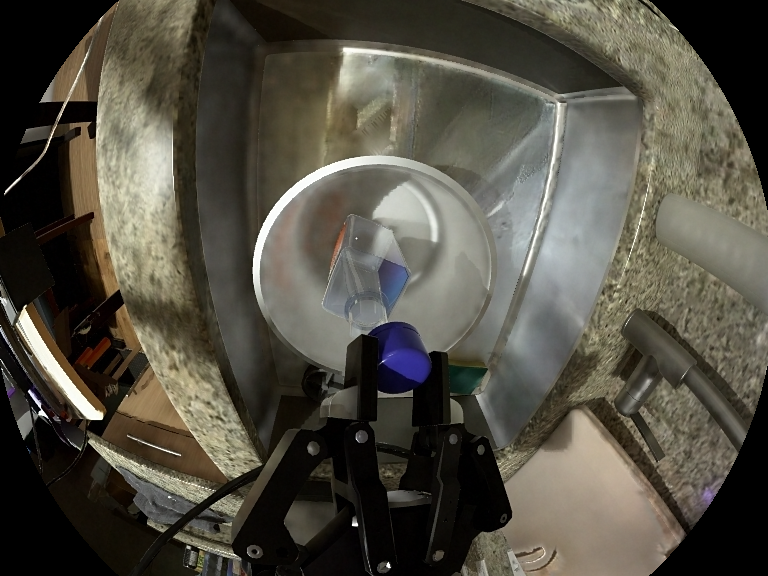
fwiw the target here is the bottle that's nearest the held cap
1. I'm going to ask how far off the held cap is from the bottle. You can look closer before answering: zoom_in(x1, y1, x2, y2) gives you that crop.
zoom_in(290, 220, 460, 390)
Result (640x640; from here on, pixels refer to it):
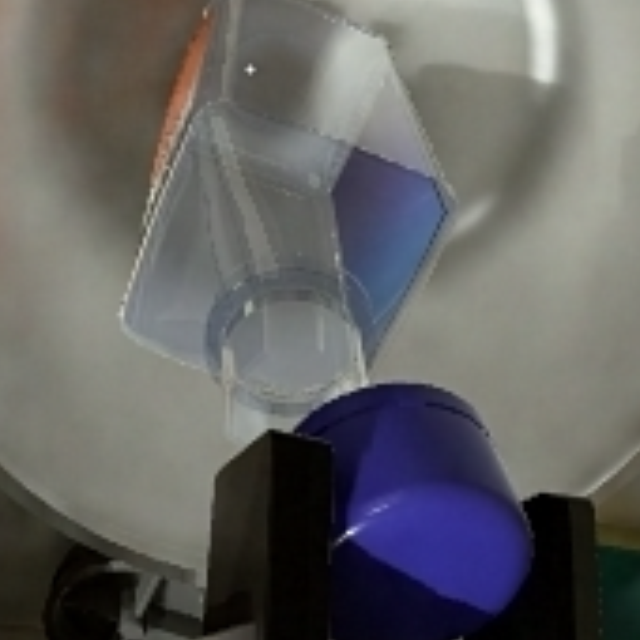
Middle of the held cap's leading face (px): (382, 473)
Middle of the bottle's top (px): (294, 410)
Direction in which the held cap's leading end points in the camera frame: [-0.20, -0.49, 0.85]
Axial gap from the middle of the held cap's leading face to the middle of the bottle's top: 29.8 mm
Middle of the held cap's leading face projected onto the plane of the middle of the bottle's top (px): (362, 355)

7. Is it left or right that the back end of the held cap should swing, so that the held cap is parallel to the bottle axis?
Left

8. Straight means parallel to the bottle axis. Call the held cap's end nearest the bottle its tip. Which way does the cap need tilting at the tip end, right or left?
Right

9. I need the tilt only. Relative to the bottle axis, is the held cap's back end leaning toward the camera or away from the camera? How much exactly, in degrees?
Away, 3°

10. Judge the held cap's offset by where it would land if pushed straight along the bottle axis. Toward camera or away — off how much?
9.5 mm toward the camera.

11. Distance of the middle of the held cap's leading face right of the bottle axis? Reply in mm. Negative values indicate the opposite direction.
12.1

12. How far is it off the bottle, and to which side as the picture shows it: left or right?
12.1 mm to the right
